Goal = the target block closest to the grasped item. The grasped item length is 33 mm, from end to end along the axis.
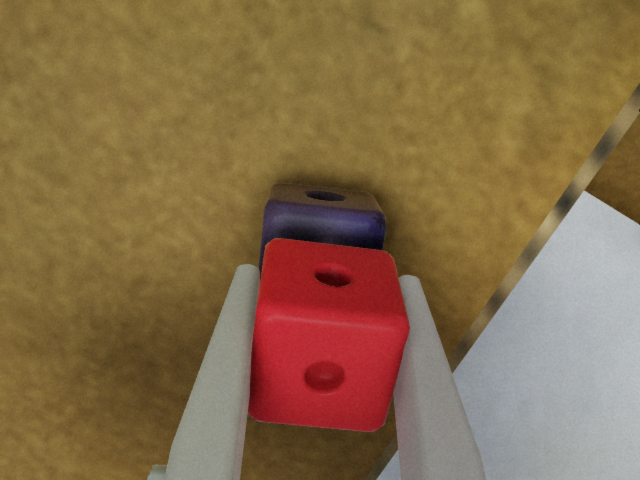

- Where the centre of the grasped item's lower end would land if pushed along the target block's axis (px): (321, 285)
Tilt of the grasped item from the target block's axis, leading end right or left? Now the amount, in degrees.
Right, 1 degree
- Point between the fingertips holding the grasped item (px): (325, 293)
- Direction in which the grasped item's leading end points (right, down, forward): [-0.01, -0.48, 0.88]
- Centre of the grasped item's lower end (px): (322, 293)
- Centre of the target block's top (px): (319, 268)
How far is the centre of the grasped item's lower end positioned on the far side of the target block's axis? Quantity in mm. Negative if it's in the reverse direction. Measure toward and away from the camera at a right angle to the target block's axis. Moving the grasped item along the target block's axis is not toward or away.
5.0
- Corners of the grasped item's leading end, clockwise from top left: (268, 233), (393, 248), (370, 347), (256, 335)
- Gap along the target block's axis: 6.4 mm
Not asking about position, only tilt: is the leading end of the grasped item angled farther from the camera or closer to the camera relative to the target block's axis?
Closer
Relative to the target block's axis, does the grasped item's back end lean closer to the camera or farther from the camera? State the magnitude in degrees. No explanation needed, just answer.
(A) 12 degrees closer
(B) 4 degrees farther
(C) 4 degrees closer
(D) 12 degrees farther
D
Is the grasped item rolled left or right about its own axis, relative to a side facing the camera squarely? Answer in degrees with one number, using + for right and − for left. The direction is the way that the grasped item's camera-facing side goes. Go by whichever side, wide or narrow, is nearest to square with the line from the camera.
10
